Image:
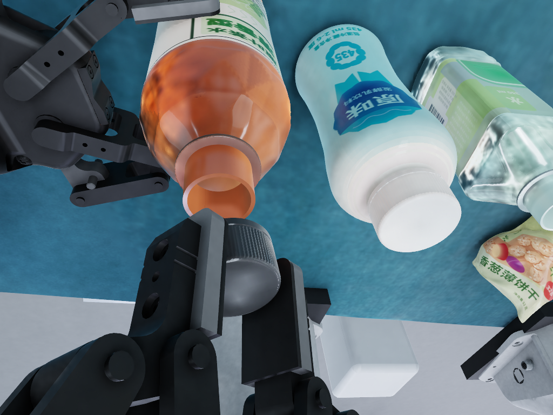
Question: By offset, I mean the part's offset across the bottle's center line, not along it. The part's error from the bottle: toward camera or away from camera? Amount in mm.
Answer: Away from camera, 9 mm.
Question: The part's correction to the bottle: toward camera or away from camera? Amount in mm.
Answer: Toward camera, 9 mm.
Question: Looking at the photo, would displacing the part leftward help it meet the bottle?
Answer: Yes
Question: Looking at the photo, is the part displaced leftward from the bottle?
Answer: No
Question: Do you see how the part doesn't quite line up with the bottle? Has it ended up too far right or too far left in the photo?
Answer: It's ended up too far right.
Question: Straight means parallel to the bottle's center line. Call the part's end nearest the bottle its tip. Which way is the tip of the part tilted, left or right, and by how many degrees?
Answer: Left, 5 degrees
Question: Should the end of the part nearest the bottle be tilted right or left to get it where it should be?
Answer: right
